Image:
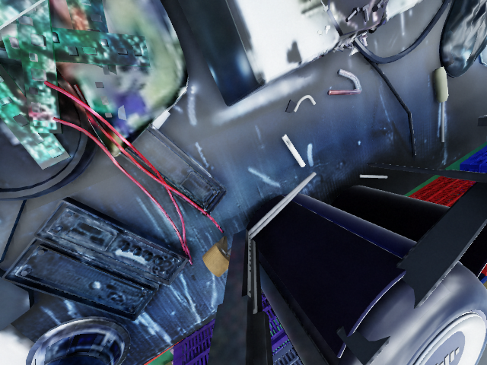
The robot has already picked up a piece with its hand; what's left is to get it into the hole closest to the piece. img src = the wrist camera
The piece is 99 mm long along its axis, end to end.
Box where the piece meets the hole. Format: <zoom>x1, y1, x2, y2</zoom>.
<zoom>200, 200, 300, 300</zoom>
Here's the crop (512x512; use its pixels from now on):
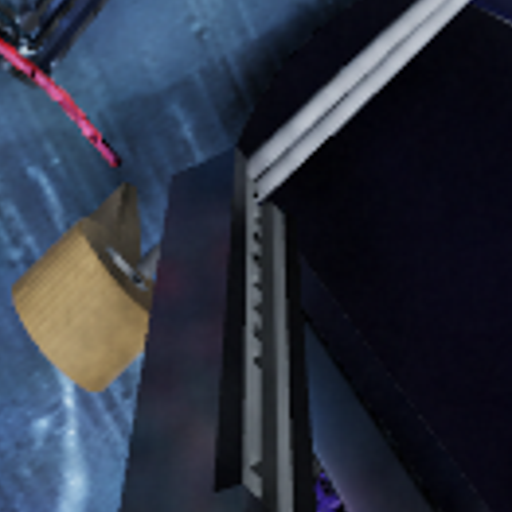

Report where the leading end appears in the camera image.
(149, 277)

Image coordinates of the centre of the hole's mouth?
(126, 268)

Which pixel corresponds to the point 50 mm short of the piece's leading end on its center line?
(373, 66)

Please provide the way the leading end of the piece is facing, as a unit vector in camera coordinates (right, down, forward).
[-0.73, 0.69, -0.02]

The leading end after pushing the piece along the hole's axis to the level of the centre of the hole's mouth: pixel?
(143, 283)

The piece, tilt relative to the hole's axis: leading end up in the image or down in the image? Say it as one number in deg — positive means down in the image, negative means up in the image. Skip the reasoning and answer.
-1

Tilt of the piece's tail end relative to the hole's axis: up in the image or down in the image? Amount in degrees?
Down, 1 degree

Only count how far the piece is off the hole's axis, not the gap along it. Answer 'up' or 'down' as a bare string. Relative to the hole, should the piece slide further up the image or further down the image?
up

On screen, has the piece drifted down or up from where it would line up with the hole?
Down

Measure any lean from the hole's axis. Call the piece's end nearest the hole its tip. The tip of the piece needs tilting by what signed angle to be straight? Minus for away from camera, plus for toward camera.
+4°

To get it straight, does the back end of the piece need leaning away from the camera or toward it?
Away from the camera

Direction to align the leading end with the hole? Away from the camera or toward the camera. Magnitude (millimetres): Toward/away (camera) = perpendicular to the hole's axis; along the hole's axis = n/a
Can't tell exactly from this view: somewhere between 4.0 mm toward and 8.0 mm away. I'd look again from closer, or from another side.
